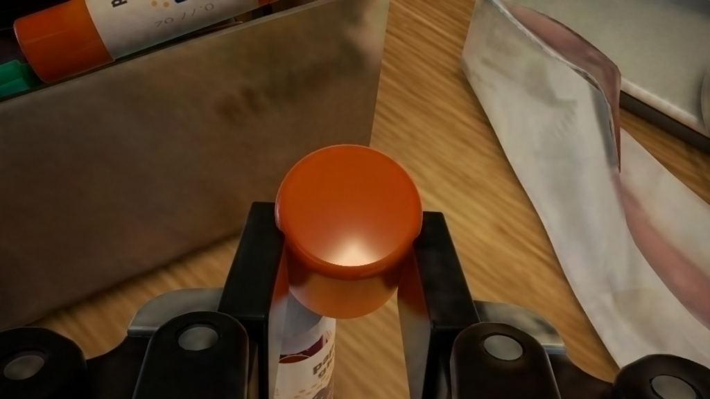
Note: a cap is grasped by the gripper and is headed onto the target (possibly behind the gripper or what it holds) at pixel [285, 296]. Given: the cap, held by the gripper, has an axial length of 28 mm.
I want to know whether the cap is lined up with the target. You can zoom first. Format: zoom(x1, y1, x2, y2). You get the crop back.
zoom(120, 99, 420, 399)
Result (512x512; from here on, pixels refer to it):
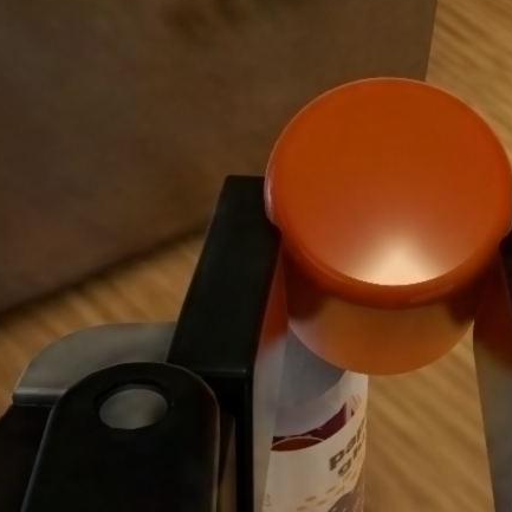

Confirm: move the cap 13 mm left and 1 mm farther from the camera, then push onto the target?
Not yet. Swing the cap's back end 10.3° farther from the camera, pivoting on its bottom. Then make that move, and guide it straight on.
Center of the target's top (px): (281,336)
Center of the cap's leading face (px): (379,272)
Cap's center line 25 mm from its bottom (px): (391,194)
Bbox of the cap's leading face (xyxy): [275, 178, 483, 375]
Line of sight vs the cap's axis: 19.3°
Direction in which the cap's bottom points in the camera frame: [-0.07, 0.42, 0.91]
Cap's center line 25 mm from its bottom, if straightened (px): (387,157)
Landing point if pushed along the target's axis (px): (375,342)
